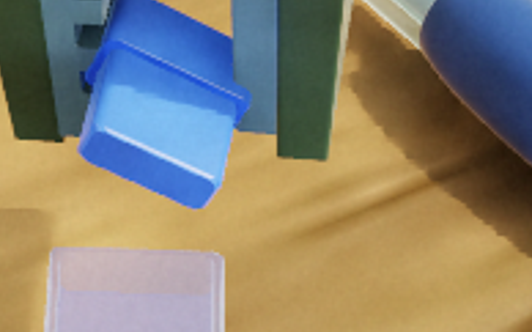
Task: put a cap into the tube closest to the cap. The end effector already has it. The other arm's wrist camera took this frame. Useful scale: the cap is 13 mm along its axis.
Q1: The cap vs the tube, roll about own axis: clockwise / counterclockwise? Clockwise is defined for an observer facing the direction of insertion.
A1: counterclockwise
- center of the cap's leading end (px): (148, 171)
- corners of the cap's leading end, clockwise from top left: (93, 123), (224, 184), (201, 216), (72, 158)
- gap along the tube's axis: 8.7 mm
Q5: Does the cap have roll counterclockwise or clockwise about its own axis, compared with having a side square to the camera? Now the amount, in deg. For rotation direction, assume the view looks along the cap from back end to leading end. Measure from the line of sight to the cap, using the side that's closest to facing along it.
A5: counterclockwise, 15°
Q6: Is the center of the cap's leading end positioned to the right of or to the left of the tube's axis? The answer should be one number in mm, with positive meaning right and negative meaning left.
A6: 0.6
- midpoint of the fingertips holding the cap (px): (193, 24)
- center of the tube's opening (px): (136, 274)
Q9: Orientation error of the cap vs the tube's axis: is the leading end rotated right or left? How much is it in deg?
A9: left, 8°
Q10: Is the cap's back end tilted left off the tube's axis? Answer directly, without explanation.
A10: no
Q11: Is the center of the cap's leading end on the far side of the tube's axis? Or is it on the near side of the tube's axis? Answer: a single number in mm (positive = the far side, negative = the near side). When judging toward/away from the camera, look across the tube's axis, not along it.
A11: -0.1
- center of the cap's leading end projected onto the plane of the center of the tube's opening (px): (145, 273)
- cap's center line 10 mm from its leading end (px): (173, 65)
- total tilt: 8°
